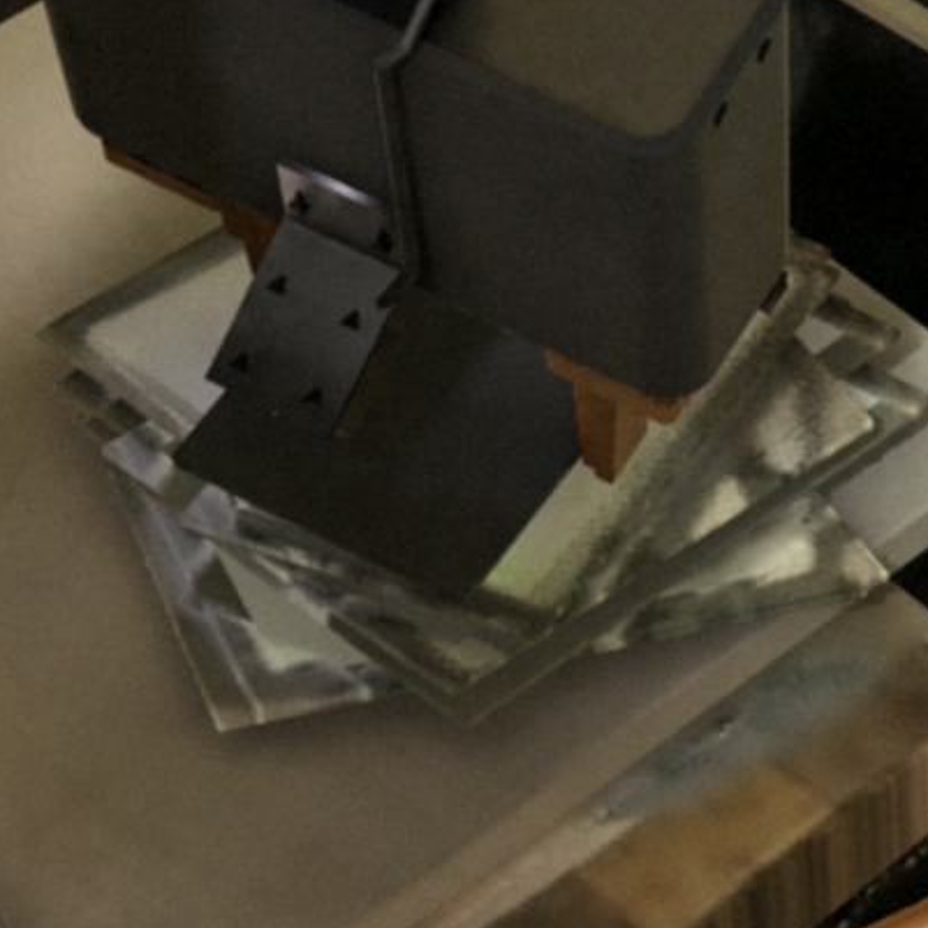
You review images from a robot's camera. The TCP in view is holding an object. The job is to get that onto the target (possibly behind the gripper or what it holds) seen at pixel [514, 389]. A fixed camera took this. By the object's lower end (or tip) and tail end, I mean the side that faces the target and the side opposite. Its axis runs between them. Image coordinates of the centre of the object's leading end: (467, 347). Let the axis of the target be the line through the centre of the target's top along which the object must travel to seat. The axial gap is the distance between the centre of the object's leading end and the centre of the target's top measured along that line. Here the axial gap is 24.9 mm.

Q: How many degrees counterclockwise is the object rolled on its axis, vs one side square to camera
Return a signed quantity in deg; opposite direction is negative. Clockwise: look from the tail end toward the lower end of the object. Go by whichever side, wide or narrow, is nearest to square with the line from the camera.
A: -30
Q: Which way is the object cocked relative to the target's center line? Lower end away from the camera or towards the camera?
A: away
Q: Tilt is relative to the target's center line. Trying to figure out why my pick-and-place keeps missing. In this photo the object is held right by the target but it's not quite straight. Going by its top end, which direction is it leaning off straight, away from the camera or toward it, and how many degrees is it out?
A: Toward the camera, 6°
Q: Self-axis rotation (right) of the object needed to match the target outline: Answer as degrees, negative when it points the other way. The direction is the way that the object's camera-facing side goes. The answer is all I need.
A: 0
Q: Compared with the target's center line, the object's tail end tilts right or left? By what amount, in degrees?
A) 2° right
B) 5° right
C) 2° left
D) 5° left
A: B
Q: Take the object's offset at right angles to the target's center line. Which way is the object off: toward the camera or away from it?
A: Toward the camera, 12.7 mm.
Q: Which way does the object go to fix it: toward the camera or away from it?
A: Away from the camera, 12.7 mm.
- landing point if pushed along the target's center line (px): (476, 436)
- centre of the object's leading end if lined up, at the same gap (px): (506, 299)
